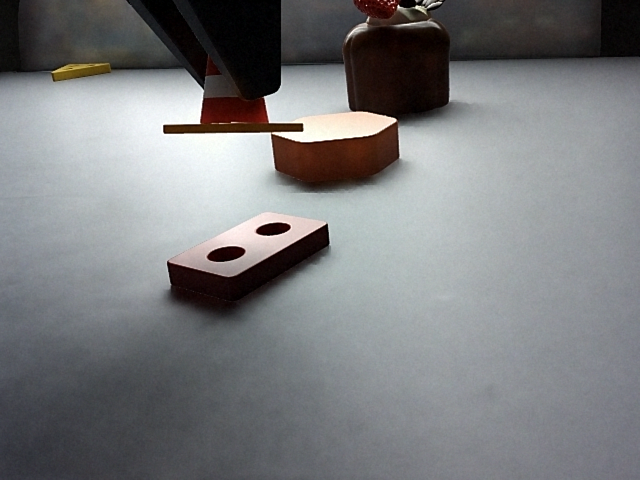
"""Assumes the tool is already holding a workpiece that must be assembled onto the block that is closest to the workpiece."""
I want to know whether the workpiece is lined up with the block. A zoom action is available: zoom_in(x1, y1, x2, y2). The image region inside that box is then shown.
zoom_in(180, 40, 440, 300)
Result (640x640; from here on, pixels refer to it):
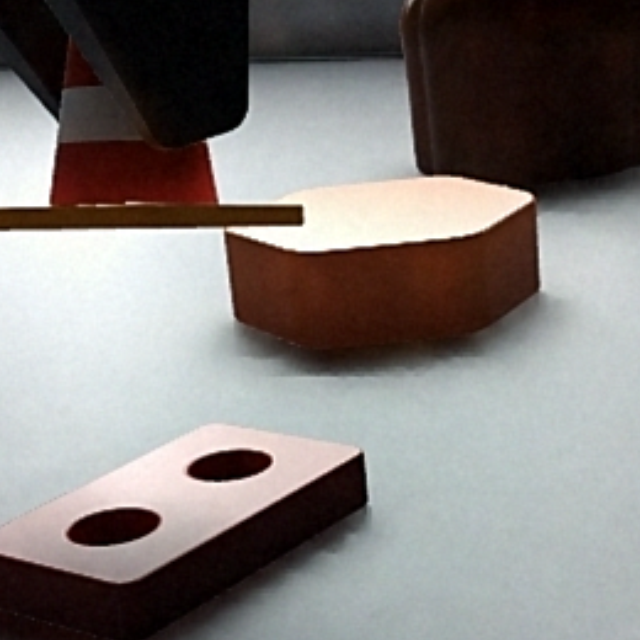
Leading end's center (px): (134, 229)
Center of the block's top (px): (172, 494)
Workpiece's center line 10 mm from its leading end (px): (132, 138)
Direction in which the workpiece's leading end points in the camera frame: [0.01, 0.99, 0.15]
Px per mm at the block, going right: 8.8
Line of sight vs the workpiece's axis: 90 degrees
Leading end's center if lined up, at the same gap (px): (137, 243)
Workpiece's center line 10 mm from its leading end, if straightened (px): (122, 140)
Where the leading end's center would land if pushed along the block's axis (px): (169, 473)

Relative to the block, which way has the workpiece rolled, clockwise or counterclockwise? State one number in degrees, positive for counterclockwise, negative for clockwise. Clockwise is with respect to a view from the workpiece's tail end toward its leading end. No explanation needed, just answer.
+4

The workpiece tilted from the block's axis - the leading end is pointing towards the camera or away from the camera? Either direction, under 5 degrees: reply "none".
Towards

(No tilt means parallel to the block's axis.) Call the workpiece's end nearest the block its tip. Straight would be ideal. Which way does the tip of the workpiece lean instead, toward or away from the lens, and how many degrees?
Toward the lens, 12°

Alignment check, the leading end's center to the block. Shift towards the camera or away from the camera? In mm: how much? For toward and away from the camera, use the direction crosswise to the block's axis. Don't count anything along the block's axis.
Towards, 7.0 mm

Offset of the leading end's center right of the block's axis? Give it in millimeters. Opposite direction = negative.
0.0
